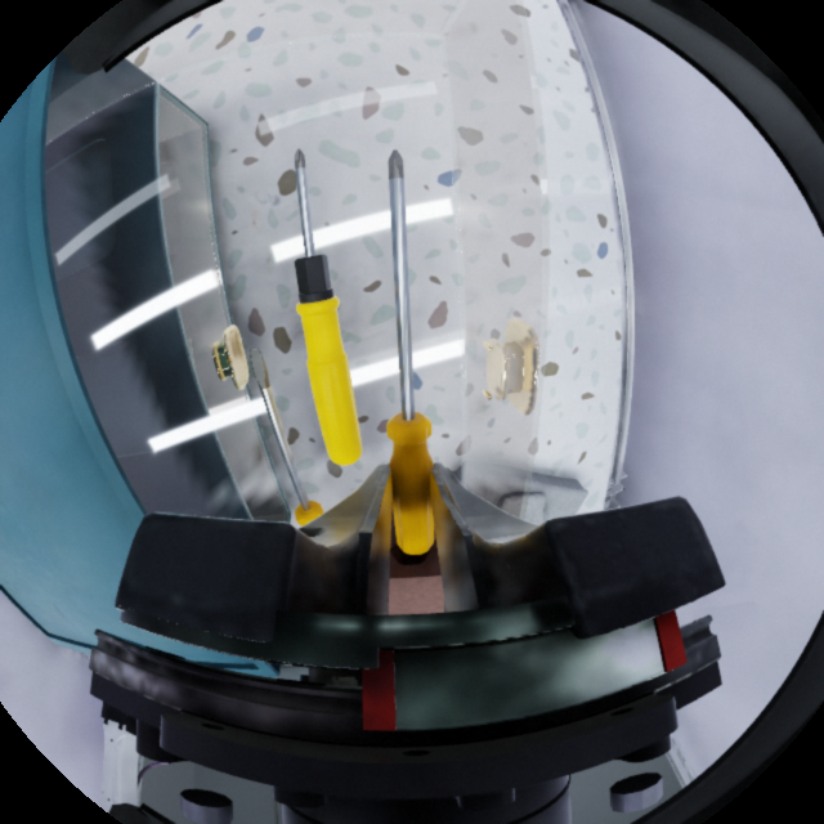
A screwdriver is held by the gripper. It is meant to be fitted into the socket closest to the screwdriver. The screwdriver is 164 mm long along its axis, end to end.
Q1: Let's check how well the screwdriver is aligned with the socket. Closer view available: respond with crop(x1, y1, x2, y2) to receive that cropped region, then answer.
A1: crop(350, 450, 500, 600)
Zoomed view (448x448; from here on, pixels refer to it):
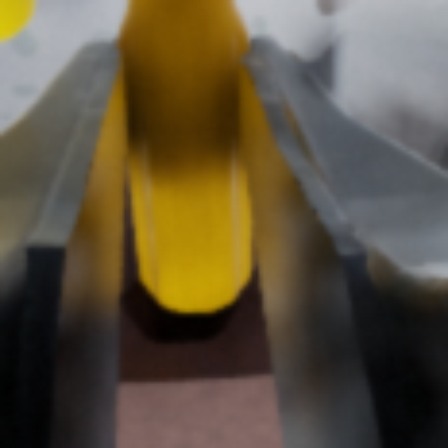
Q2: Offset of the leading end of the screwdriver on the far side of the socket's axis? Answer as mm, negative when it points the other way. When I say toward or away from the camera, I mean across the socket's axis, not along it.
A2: 2.4
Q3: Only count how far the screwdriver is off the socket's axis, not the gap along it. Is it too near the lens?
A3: No
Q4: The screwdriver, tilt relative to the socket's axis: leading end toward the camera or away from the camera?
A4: toward
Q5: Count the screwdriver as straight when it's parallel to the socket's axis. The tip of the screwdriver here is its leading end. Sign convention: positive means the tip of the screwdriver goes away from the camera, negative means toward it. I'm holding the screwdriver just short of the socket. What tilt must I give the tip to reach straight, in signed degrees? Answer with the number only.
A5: 3
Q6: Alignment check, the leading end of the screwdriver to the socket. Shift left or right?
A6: left
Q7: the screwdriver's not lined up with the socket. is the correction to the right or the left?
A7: to the left
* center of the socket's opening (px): (181, 299)
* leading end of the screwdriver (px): (196, 279)
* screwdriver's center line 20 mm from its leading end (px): (191, 189)
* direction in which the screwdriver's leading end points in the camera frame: [0.04, 0.90, 0.42]
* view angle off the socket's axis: 39°
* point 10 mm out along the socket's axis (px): (178, 259)
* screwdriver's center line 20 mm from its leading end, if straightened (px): (191, 193)
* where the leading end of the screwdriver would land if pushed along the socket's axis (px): (196, 287)
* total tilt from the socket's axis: 3°
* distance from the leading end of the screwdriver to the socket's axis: 3.6 mm
